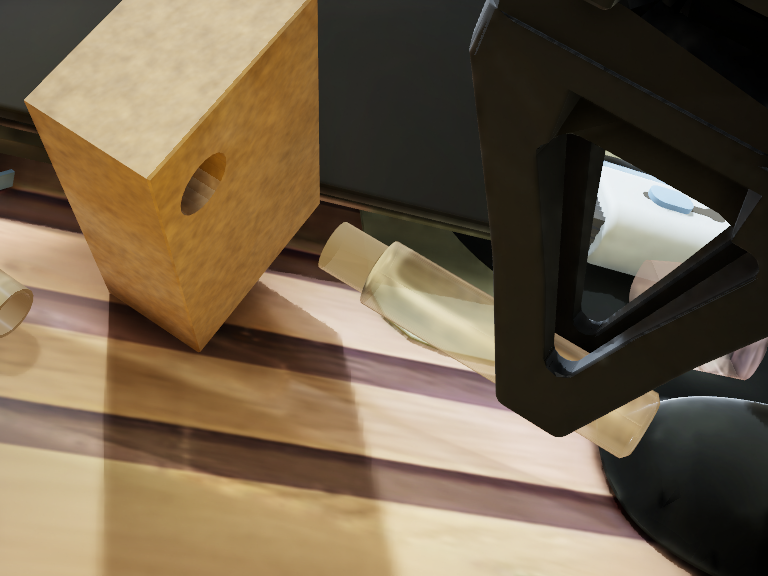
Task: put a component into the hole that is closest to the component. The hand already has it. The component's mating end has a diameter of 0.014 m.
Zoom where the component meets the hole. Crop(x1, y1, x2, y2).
crop(120, 20, 560, 460)
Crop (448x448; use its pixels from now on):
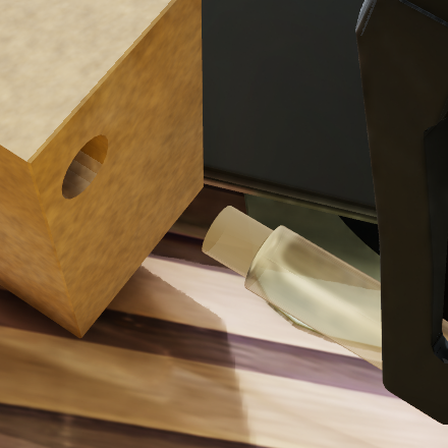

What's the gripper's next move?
Shift the component 3.6 mm toward the bottom of the picture and 0.8 mm to the far side. Then guide it straight in.

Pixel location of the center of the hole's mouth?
(85, 167)

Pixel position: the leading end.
(217, 229)

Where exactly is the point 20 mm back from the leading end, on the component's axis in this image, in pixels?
(304, 281)

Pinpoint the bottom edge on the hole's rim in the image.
(65, 198)

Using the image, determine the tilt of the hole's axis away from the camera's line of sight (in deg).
68

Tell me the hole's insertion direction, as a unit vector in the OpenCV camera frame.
[-0.83, -0.52, 0.19]

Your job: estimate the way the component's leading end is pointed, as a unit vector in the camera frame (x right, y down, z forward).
[-0.84, -0.50, 0.20]

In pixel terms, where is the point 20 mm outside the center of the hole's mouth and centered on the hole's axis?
(166, 219)

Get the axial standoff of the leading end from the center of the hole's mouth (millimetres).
29.8

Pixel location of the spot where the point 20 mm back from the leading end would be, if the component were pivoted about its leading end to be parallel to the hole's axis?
(303, 283)

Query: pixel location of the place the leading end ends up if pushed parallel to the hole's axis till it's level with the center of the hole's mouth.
(93, 151)
